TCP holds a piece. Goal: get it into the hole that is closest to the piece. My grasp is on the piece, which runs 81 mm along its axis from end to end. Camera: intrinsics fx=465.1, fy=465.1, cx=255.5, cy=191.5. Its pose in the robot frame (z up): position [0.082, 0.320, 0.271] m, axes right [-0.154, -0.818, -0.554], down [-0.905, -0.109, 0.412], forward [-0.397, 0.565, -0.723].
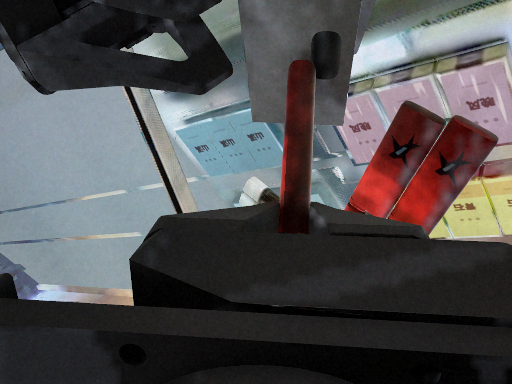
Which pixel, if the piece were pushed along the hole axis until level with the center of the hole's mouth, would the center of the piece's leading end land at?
[302, 67]
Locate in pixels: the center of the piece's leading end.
[302, 76]
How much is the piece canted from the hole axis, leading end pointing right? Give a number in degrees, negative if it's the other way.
-1
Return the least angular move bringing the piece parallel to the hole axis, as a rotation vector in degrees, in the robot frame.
[1, 9, 4]
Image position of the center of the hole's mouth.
[325, 56]
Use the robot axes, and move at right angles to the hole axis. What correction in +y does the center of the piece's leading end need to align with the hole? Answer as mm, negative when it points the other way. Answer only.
-9.6
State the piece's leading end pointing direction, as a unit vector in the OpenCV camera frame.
[0.08, -0.94, 0.34]
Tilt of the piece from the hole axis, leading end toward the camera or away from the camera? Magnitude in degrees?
toward, 9°
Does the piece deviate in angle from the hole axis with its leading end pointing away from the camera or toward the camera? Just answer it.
toward
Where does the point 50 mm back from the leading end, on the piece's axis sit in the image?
[295, 200]
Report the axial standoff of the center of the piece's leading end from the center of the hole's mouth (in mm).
4.4 mm
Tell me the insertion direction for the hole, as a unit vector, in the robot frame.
[0.57, 0.28, -0.77]
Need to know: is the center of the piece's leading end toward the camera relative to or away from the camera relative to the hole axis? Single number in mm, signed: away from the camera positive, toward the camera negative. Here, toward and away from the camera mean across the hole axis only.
6.0
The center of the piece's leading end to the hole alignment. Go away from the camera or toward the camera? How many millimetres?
toward, 6.0 mm
